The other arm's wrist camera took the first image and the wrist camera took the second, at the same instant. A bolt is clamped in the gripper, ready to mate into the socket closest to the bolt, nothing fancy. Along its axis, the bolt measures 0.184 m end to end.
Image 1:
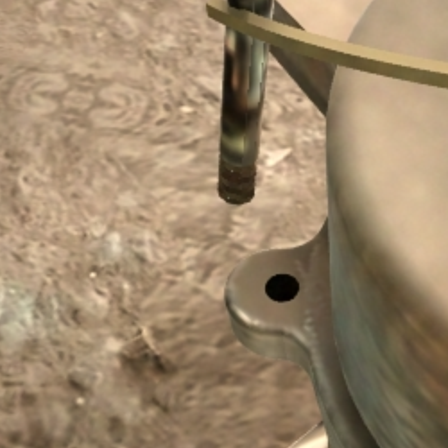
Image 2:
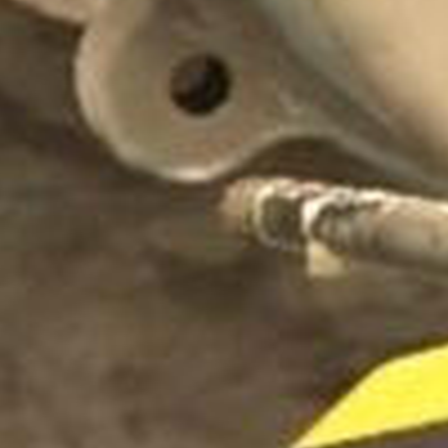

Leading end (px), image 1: (235, 194)
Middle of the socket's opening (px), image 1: (282, 287)
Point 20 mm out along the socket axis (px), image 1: (270, 213)
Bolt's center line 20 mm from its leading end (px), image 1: (244, 77)
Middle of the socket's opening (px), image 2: (199, 85)
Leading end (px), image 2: (249, 208)
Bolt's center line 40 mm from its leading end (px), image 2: (395, 232)
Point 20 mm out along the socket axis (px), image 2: (248, 136)
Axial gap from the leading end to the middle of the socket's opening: 27.0 mm
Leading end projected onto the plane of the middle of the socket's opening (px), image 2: (183, 133)
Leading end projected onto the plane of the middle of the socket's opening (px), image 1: (257, 298)
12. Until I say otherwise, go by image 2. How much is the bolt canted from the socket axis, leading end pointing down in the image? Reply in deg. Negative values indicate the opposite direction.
12
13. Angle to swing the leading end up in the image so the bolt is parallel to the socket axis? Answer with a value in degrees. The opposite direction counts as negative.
12
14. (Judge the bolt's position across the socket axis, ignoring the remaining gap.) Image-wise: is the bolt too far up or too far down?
Too far down
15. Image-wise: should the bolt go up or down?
Up
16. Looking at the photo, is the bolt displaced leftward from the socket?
Yes
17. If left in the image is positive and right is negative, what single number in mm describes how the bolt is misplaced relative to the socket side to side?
+1.6 mm
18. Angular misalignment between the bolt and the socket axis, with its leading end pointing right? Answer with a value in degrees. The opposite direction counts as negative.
-3
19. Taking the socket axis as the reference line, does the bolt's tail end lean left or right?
Right
